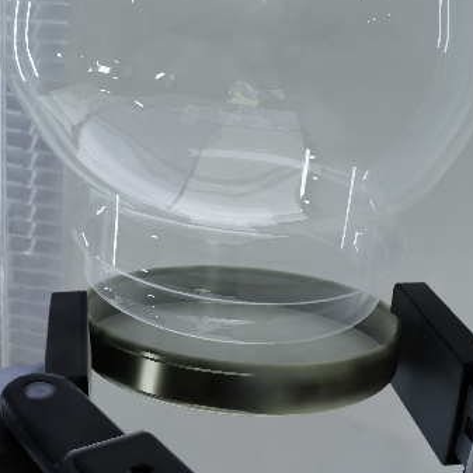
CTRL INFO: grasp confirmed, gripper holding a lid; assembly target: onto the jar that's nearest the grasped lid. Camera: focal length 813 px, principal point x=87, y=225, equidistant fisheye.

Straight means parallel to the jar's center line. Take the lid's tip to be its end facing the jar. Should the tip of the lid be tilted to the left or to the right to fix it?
The tip should be tilted to the right.
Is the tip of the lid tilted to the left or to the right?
The tip is tilted to the left.
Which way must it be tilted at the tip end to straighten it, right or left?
right
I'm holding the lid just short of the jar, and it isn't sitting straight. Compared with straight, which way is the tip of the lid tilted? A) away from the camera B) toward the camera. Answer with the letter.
A
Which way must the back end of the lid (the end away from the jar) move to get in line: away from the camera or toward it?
Away from the camera
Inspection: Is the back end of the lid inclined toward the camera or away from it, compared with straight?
The back end is inclined 11° toward the camera.
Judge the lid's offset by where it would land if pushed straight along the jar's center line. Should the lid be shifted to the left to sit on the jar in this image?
Yes
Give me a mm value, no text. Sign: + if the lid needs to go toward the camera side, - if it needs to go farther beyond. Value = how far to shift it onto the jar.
7.1
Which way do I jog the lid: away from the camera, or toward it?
toward
